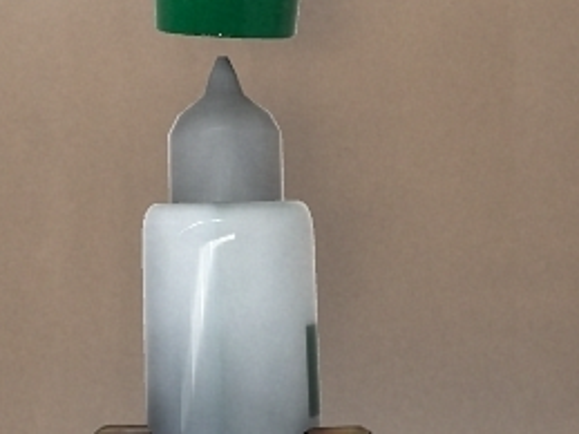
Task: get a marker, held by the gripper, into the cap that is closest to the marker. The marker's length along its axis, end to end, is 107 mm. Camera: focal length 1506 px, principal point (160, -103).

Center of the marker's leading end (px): (222, 56)
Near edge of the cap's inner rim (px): (225, 37)
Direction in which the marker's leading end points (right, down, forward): [-0.02, -0.98, 0.20]
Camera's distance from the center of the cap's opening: 16.2 cm
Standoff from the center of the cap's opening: 2.3 mm
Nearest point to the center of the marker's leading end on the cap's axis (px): (224, 55)
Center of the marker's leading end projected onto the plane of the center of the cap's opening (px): (223, 35)

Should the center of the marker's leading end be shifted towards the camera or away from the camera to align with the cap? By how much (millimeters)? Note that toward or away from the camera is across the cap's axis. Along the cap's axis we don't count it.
Unclear from this view: probably between 10.0 mm towards and 10.0 mm away. A closer look or another angle would help.

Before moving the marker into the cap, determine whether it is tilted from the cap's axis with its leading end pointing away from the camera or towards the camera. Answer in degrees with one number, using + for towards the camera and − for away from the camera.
-9

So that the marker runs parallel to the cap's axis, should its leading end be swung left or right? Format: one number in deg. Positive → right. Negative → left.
5

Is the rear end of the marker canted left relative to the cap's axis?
No

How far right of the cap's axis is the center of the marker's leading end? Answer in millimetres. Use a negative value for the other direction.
-0.2
